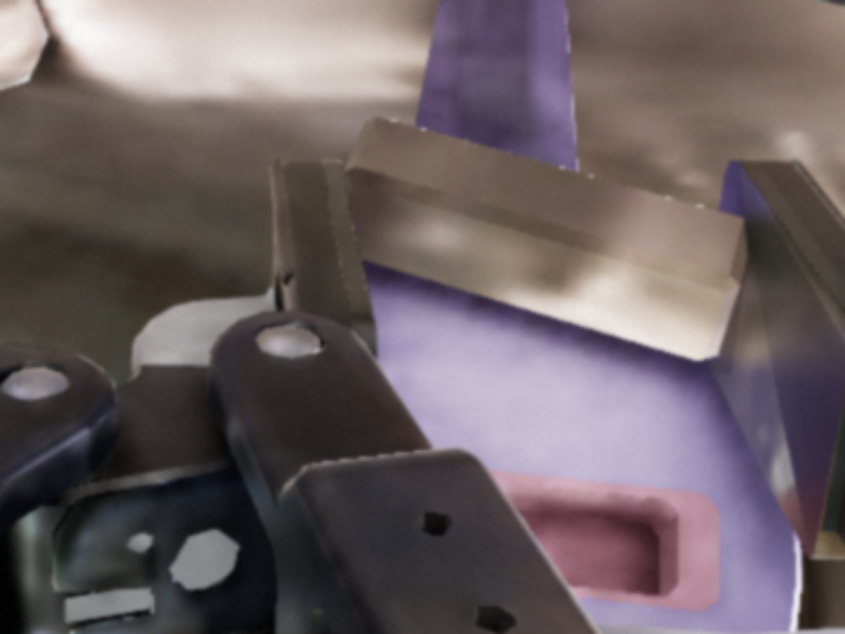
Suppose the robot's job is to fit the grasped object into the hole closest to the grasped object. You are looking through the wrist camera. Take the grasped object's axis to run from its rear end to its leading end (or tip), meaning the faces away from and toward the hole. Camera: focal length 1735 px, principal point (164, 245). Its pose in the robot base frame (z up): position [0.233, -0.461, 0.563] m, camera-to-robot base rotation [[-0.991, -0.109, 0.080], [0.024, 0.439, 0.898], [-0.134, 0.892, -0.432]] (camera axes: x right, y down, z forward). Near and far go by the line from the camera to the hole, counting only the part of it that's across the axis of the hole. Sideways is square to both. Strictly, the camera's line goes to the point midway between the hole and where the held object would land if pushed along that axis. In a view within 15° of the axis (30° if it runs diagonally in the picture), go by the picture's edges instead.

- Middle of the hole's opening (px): (471, 525)
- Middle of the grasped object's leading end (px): (531, 279)
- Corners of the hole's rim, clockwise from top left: (275, 454), (678, 500), (677, 598), (264, 550)
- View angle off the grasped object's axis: 35.5 degrees
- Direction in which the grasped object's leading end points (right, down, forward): [0.04, 0.58, 0.81]
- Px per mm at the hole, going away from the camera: 9.9
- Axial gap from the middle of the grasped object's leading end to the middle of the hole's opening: 3.6 mm
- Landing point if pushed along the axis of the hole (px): (527, 294)
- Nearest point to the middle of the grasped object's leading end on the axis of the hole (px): (475, 513)

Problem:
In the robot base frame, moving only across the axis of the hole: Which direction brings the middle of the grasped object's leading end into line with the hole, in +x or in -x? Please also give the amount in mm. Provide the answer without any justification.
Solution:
+x, 4.2 mm

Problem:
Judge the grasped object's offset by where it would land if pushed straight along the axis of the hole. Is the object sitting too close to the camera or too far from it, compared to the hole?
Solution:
Too far

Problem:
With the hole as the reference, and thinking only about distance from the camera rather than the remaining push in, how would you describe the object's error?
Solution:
Further from the camera than the target

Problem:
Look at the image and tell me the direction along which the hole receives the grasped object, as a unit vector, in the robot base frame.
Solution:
[-0.03, 1.00, 0.00]

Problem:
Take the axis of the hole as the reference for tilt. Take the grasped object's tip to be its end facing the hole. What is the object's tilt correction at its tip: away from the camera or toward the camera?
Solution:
The tip needs 8.9° away from the camera.

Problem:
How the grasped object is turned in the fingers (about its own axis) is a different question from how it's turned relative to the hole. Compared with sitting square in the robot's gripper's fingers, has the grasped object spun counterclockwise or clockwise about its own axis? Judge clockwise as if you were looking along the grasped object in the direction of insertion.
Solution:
Clockwise

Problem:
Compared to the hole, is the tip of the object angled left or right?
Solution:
Right.

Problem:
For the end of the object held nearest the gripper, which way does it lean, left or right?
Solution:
left

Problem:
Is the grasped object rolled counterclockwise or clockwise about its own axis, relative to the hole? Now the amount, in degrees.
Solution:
Clockwise, 14.1 degrees

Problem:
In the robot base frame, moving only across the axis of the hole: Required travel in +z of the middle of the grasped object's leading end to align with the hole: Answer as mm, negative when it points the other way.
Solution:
25.2

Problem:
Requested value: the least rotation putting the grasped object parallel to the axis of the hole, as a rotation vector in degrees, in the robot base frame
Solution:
[-9, 0, -1]

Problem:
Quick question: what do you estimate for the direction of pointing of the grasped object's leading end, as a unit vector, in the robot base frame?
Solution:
[-0.04, 0.99, 0.16]
